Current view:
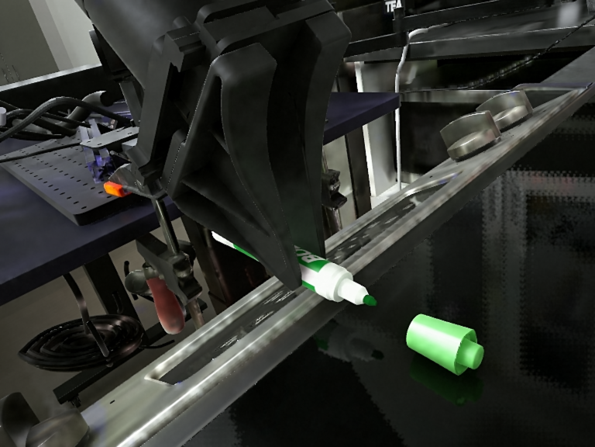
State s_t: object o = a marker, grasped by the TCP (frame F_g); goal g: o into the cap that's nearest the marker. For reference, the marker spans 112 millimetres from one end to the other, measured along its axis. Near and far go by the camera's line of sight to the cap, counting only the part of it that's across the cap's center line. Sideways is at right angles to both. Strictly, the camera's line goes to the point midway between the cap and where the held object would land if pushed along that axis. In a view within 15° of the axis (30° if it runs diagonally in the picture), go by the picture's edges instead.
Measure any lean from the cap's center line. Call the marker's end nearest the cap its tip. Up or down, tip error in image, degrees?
Down 4°
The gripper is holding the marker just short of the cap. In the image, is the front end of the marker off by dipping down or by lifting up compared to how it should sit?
down
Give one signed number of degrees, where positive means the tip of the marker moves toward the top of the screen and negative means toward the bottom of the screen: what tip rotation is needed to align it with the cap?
4
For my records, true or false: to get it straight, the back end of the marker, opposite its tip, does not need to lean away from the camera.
False
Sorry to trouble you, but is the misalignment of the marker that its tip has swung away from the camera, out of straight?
Yes
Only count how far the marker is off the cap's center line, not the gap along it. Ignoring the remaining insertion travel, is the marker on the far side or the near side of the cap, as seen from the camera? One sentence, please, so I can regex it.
It is on the near side.
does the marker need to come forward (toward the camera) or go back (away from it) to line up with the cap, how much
back, 6.3 mm
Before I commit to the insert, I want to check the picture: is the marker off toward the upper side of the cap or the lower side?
It's off toward the upper side in the picture.
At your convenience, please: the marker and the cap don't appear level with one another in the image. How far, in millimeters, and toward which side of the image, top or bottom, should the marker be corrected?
Toward the bottom, 4.2 mm
